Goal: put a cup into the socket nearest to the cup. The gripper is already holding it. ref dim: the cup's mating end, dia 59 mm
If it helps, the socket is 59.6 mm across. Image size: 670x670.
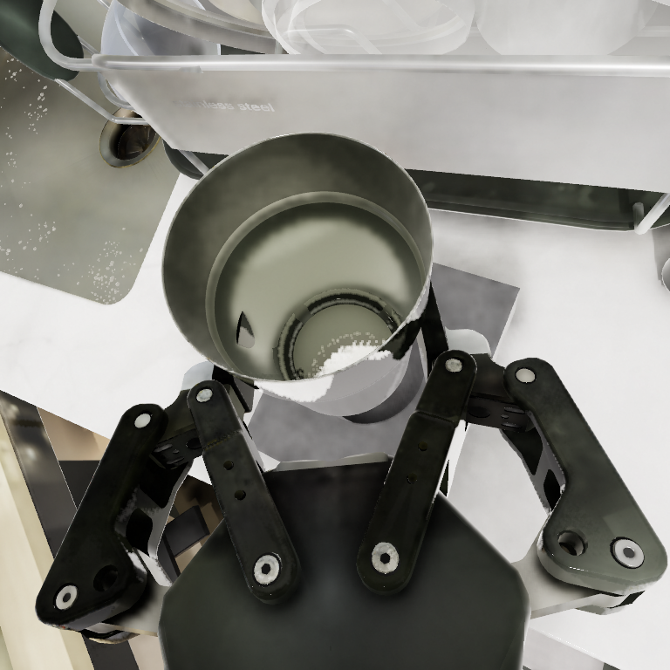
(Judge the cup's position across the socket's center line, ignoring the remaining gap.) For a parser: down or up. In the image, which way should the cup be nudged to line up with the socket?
up

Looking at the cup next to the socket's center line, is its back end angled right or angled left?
Right

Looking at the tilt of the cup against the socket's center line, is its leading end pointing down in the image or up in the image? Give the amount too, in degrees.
3° down
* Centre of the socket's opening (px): (364, 363)
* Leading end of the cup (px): (343, 352)
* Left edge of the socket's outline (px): (308, 366)
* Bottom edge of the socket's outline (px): (365, 423)
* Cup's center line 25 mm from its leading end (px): (335, 335)
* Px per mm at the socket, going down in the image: 2.0
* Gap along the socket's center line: 30 mm
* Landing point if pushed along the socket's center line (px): (360, 365)
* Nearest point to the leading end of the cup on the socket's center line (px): (349, 350)
